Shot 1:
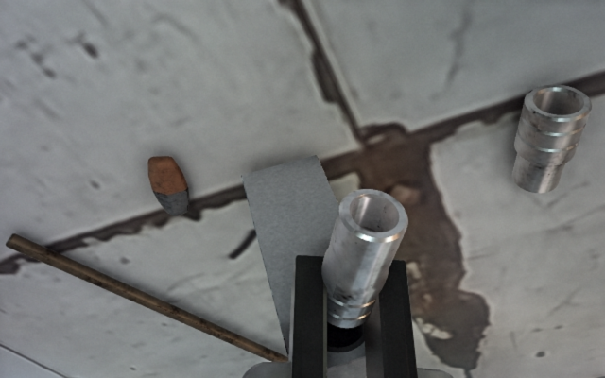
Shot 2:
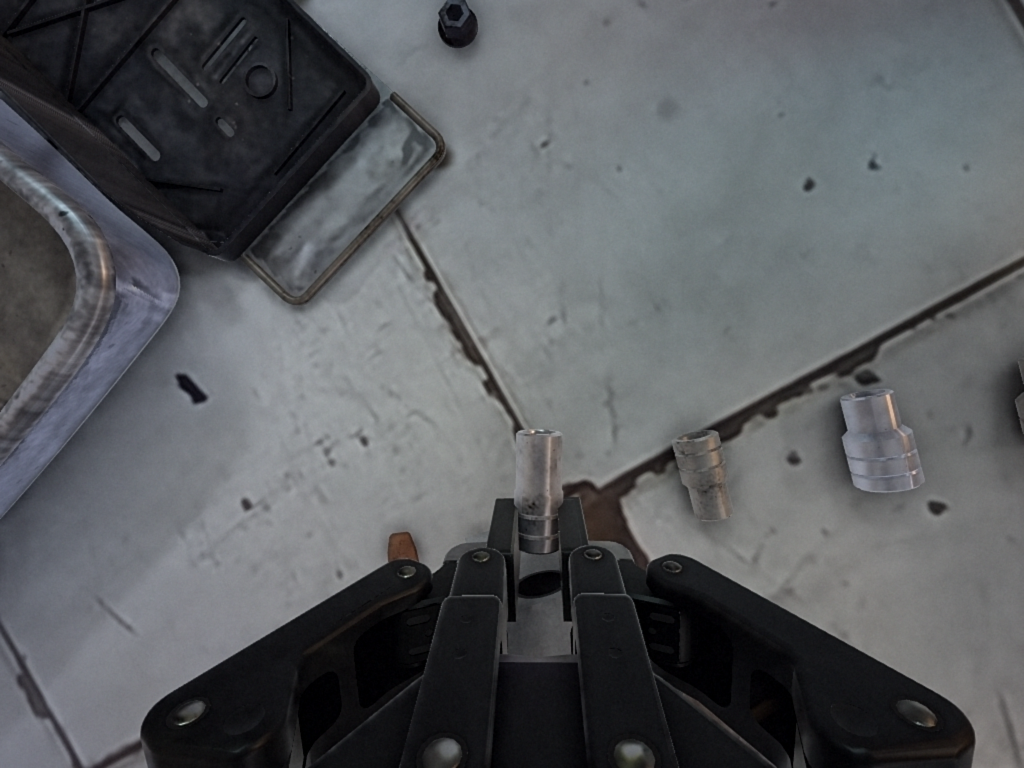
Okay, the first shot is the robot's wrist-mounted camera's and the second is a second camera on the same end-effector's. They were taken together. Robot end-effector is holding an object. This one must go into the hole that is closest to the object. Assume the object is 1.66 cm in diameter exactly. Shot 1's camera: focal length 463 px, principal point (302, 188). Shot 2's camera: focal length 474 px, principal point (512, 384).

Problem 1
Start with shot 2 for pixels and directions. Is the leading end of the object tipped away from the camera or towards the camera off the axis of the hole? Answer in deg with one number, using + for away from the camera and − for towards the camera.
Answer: 1.2
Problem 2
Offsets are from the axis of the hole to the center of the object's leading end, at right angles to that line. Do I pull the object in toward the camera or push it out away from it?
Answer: Push it out away from the camera, 1.6 mm.
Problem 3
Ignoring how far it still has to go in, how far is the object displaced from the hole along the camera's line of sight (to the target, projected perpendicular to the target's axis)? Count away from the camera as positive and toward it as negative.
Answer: -1.6 mm
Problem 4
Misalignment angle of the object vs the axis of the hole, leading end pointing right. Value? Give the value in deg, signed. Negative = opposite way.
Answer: -13.2
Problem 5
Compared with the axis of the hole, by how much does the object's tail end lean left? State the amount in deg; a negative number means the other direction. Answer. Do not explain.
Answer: -13.2
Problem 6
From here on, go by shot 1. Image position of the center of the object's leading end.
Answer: (343, 302)
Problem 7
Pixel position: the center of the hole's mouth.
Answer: (338, 320)
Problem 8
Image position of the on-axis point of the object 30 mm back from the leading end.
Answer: (365, 237)
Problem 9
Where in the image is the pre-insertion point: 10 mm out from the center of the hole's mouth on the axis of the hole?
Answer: (336, 303)
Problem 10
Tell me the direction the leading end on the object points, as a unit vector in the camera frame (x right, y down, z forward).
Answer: [-0.11, 0.68, 0.72]
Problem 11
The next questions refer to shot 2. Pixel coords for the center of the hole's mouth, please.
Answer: (540, 583)
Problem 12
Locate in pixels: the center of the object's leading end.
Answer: (538, 546)
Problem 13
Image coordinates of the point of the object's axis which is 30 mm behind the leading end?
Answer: (539, 458)
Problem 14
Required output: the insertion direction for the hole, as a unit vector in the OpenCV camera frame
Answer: [0.22, 0.98, 0.01]
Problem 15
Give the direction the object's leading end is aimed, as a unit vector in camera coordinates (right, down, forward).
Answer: [-0.01, 1.00, 0.02]
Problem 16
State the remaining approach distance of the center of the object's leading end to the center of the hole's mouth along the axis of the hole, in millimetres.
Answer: 13.4 mm
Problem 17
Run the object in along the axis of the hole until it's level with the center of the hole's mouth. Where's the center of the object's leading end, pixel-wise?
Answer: (546, 584)
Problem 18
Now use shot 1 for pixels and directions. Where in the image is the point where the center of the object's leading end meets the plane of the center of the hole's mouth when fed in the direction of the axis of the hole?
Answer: (345, 324)
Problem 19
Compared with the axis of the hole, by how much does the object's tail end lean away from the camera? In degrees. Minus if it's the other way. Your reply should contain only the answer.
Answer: -0.9
